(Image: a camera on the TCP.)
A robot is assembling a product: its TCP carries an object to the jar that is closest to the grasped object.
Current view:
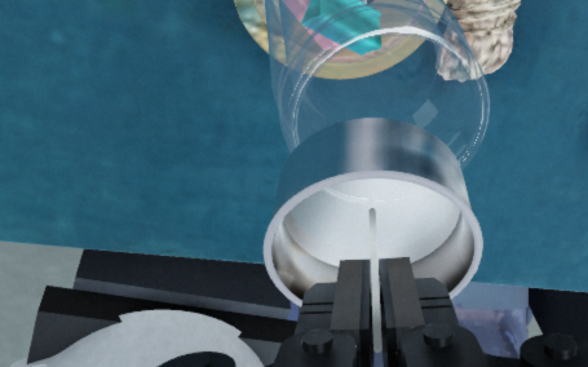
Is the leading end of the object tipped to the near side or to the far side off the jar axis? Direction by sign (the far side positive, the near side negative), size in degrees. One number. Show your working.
Leading end at (371, 192)
30 mm back along its center line: (375, 283)
If it were straight, that would be at (393, 270)
The difference has a component of 8.3 px to the far side
At about 3.38 px/mm, that's 8.3 / 3.38 = 2.5 mm
Its rear end leans asin(2.5 / 30) = 5° that way, so its leading end points to the near side
Final answer: -5
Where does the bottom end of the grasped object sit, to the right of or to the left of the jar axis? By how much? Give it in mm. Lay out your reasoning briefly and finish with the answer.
Leading end at (371, 192), jar at (390, 122)
Gap along the axis ≈ 30.0 mm
Pushed straight in, it lands at (355, 133)
Its miss has a component of 36.9 px left
Scale that way ≈ 3.42 px/mm
Offset = 36.9 / 3.42 = 10.8 mm
Final answer: left, 10.8 mm
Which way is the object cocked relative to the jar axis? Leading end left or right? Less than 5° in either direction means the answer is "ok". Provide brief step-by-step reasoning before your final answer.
Leading end at (371, 192)
30 mm back along its center line: (375, 283)
If it were straight, that would be at (393, 270)
The difference has a component of 21.7 px left
At about 4.54 px/mm, that's 21.7 / 4.54 = 4.8 mm
Its rear end leans asin(4.8 / 30) = 9° that way, so its leading end points right
Final answer: right
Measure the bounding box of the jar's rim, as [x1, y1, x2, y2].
[297, 36, 479, 198]
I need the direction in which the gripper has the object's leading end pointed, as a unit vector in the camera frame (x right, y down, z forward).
[-0.06, -0.60, 0.79]
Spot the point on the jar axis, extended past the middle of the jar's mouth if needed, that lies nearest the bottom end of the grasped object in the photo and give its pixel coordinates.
(411, 179)
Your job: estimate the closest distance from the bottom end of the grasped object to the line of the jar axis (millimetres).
10.8 mm
